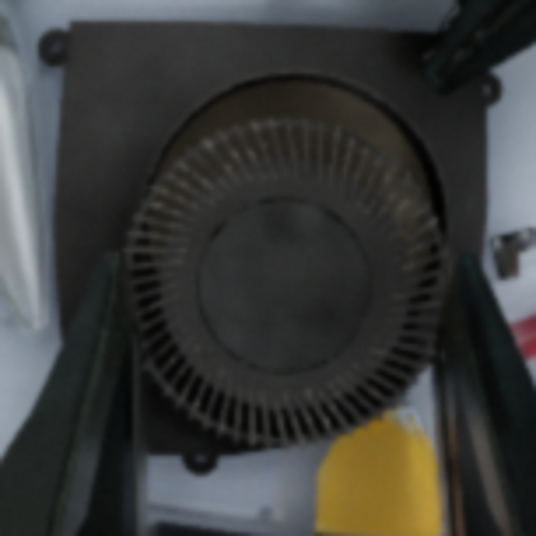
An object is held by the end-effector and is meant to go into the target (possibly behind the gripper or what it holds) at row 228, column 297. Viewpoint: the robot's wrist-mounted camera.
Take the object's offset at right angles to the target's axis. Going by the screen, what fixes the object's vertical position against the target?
Bring it higher
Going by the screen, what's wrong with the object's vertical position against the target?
It's low
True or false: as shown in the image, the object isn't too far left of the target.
False
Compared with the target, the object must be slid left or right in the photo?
Right
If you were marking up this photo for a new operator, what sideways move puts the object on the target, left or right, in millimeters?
Right, 3.6 mm
